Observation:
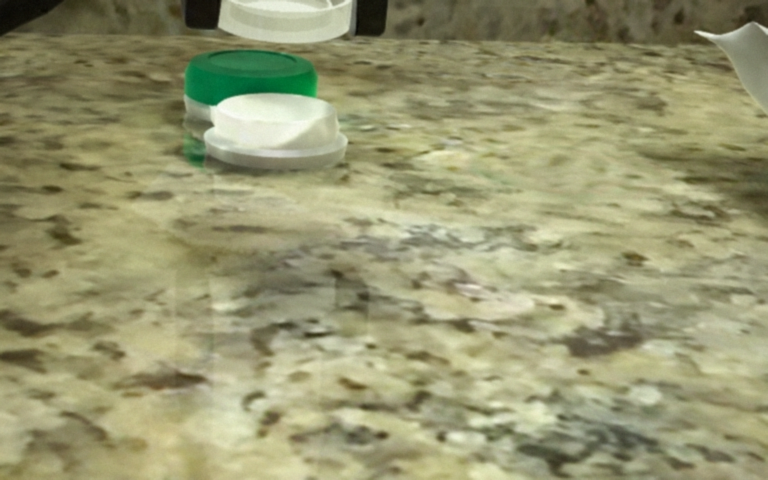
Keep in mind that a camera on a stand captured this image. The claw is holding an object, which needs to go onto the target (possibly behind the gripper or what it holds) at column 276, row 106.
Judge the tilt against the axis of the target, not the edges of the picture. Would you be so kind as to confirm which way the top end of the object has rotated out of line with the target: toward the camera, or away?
Toward

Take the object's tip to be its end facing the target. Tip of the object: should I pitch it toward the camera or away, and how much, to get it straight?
Toward, 6°

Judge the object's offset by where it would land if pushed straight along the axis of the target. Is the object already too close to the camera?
No
